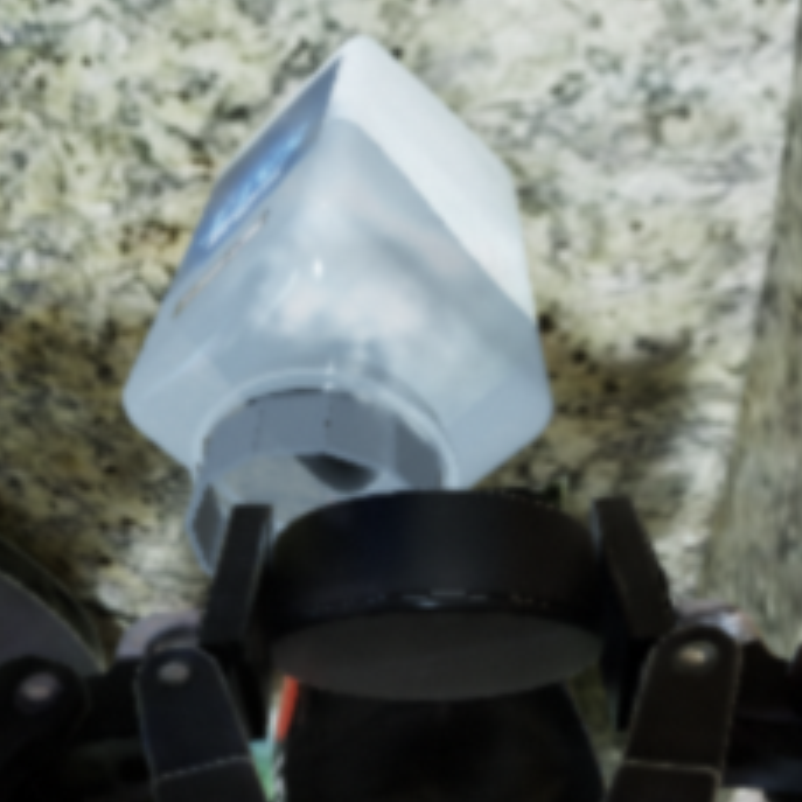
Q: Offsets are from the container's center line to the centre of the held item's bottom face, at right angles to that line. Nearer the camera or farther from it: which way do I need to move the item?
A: Farther from it.
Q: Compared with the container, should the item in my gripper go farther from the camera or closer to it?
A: It should go farther from the camera.
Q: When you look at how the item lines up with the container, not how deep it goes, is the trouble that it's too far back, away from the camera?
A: No
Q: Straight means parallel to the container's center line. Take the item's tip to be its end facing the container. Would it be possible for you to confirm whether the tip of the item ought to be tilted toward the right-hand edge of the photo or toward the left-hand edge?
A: It ought to be tilted toward the right-hand edge.
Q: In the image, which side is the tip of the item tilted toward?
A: Left
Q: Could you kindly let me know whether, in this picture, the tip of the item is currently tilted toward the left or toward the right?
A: The tip is tilted toward the left.
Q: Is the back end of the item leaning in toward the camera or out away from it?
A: away
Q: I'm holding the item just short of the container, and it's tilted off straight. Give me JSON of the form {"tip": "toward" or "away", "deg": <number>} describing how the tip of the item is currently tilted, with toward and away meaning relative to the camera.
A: {"tip": "toward", "deg": 19}
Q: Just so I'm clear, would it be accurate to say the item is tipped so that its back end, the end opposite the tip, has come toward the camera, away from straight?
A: No
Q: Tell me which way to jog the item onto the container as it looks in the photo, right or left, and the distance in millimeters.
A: Left, 21.3 millimeters
